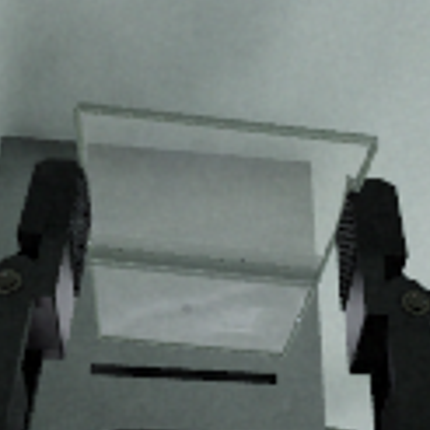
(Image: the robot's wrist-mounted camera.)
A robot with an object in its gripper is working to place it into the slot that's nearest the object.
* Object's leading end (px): (192, 345)
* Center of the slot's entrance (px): (184, 374)
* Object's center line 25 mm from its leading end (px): (197, 311)
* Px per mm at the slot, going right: 3.7
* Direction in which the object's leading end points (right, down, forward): [-0.11, 0.50, 0.86]
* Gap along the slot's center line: 13.6 mm
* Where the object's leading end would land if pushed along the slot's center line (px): (186, 365)

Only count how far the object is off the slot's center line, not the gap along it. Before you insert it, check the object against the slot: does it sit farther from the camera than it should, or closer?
Farther

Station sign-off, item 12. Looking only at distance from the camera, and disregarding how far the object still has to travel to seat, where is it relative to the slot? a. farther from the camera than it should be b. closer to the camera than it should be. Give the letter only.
a

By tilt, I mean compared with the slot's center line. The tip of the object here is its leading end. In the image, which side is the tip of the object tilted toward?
Right

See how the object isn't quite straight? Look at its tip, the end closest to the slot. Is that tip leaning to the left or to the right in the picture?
Right

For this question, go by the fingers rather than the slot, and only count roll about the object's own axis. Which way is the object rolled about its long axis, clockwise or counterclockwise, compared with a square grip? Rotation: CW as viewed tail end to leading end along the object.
Clockwise

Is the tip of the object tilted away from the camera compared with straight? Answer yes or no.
yes

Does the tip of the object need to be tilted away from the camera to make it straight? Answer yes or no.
no

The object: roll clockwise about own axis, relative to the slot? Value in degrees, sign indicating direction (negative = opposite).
+3.7

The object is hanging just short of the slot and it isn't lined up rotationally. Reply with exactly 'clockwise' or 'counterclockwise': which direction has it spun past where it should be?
clockwise
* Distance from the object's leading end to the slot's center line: 2.5 mm
